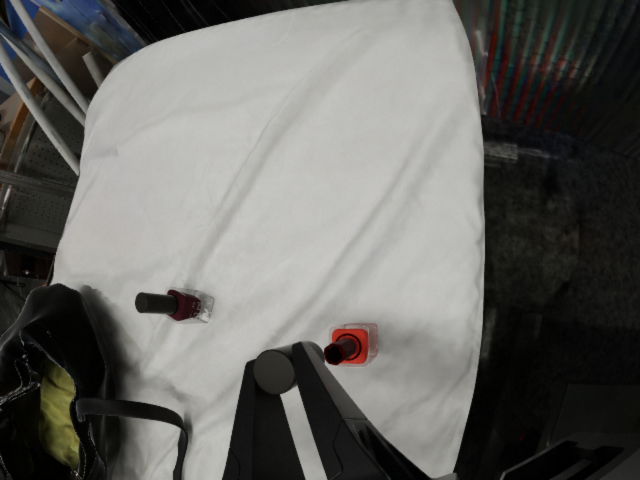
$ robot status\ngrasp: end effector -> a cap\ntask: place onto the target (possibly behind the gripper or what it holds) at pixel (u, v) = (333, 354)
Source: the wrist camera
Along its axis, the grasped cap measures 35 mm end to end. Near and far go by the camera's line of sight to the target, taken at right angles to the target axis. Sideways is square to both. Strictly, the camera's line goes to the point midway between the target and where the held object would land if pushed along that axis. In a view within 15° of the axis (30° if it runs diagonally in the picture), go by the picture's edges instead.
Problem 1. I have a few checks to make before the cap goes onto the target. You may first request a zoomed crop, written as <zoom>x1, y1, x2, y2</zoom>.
<zoom>210, 290, 340, 420</zoom>
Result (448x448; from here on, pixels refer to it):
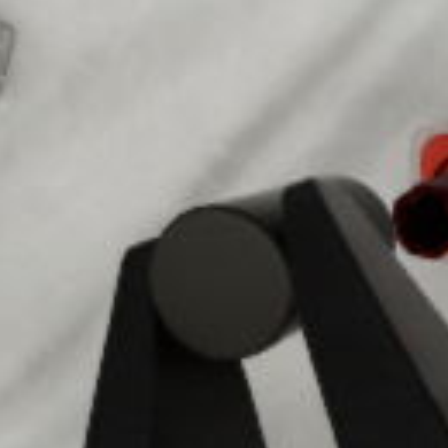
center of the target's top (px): [427, 221]
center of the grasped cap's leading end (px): [336, 236]
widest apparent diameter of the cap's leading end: 126 px
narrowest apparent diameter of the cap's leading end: 116 px
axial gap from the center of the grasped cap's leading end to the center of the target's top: 3.3 cm
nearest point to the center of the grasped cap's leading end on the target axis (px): [356, 257]
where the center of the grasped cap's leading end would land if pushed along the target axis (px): [409, 205]
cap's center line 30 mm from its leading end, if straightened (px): [235, 277]
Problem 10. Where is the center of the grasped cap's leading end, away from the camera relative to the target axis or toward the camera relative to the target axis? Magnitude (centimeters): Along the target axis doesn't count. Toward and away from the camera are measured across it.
away, 0.1 cm
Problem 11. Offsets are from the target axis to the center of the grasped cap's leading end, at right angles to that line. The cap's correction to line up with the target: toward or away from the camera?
Toward
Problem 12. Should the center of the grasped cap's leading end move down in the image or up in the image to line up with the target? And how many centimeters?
down, 0.4 cm
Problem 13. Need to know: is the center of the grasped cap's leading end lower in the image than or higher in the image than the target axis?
higher
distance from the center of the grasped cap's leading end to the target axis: 0.4 cm
